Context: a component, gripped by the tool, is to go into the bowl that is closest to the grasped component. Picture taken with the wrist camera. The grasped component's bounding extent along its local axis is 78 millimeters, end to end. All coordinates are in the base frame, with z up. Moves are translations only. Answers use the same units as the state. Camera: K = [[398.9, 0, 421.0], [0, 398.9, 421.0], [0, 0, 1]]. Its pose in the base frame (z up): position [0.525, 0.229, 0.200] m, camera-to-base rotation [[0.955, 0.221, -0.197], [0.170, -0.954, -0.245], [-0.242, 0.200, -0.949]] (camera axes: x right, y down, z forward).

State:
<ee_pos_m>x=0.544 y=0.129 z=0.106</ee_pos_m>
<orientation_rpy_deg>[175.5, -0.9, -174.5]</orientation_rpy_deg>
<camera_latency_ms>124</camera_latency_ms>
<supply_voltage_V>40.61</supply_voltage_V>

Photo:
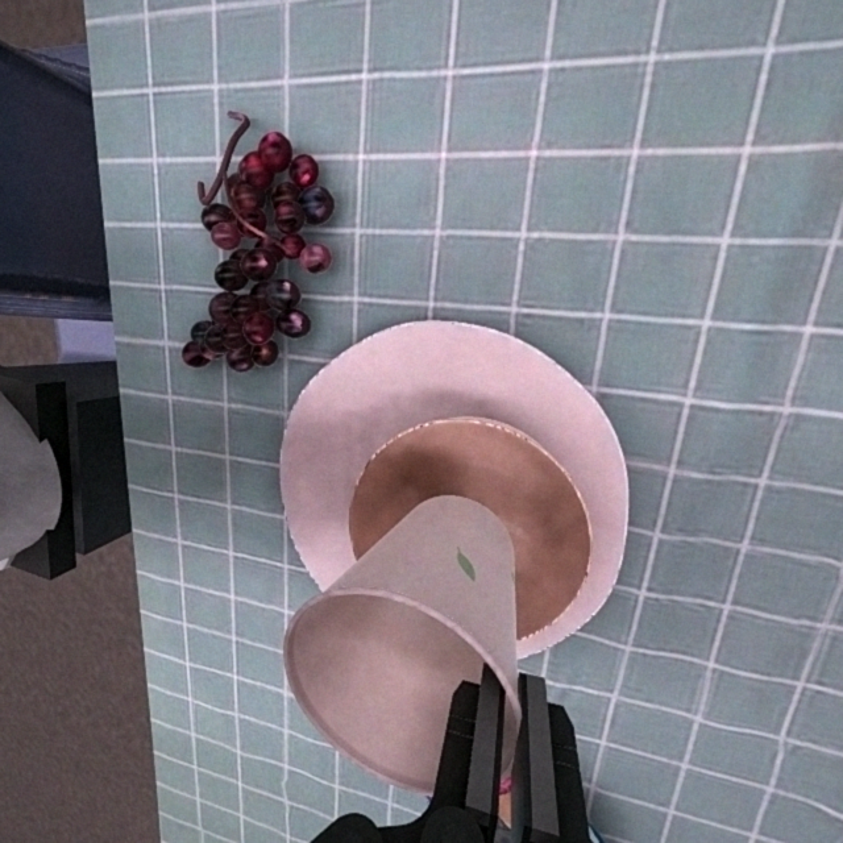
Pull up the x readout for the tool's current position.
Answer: 0.544 m
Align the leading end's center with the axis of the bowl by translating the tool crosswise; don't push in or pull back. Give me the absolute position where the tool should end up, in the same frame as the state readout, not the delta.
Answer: x=0.545 y=0.128 z=0.106
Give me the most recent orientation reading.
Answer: [175.5, -0.9, -174.5]
